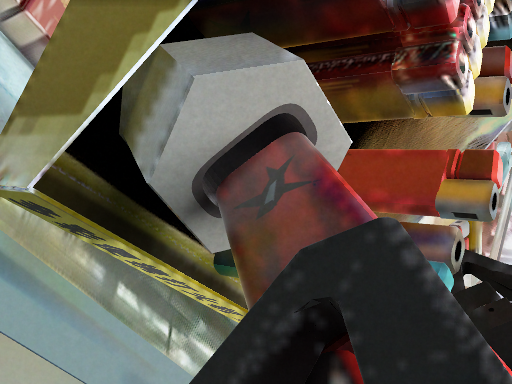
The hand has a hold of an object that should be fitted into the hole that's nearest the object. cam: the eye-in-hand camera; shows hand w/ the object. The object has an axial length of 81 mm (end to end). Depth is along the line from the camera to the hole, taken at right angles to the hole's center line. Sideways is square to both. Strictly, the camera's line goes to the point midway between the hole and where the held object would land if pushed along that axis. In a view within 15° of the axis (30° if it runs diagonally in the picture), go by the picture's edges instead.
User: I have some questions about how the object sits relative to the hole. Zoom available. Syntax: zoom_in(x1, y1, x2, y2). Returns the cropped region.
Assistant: zoom_in(150, 20, 410, 280)
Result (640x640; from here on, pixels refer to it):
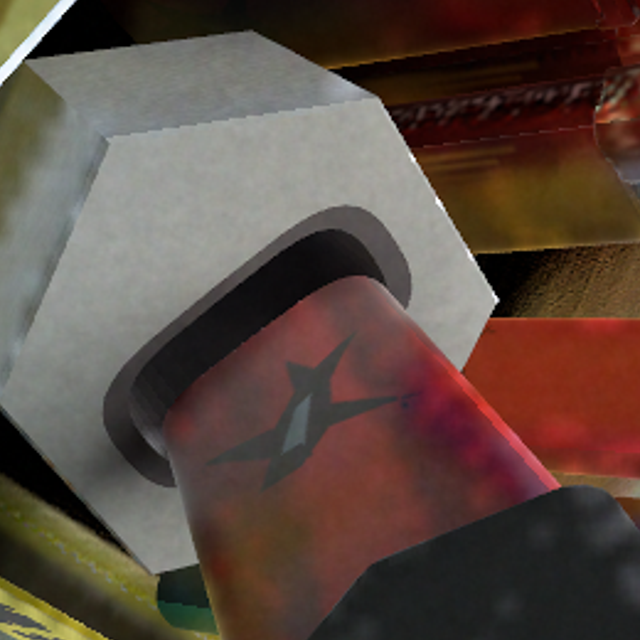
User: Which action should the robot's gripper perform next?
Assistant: Tilt the object's tail end 6 deg to the right and 10 deg further from the camera, pivoting on its leading end. Then guide it straight in.
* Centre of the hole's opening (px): [260, 349]
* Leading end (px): [281, 374]
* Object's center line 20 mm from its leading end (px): [330, 464]
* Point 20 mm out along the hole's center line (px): [349, 443]
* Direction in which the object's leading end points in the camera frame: [-0.17, -0.37, 0.91]
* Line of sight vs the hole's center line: 30 deg
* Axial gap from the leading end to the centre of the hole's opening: 5.7 mm
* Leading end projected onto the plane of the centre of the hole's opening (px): [258, 350]
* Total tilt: 11 deg
